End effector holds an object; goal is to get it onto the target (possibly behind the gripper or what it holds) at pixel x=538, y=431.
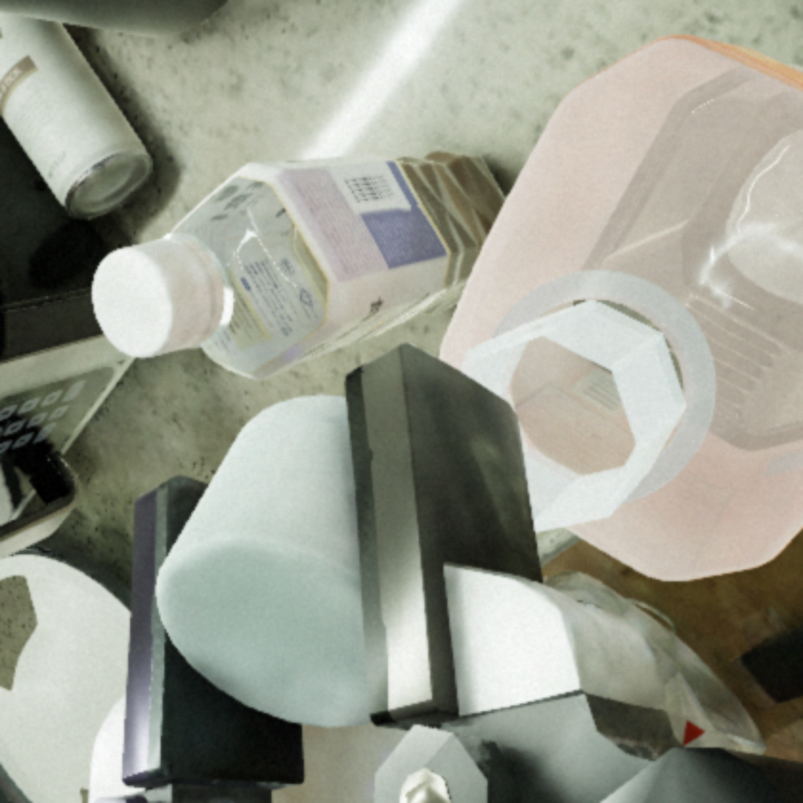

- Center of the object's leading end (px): [348, 501]
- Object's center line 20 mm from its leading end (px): [295, 621]
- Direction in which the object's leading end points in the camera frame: [0.30, -0.65, 0.70]

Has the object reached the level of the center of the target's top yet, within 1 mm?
No
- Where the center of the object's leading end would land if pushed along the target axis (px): [403, 465]
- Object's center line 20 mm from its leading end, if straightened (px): [253, 563]

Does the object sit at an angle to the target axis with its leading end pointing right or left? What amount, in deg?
Left, 12°

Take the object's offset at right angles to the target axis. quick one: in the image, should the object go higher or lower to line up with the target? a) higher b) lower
a

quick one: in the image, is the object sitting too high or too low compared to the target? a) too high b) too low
b

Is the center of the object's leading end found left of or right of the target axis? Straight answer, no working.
Left

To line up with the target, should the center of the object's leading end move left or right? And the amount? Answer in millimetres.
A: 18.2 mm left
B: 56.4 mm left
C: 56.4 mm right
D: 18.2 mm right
D

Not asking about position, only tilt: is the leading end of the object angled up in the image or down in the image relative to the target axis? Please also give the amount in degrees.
Up, 19°
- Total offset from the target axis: 19.9 mm
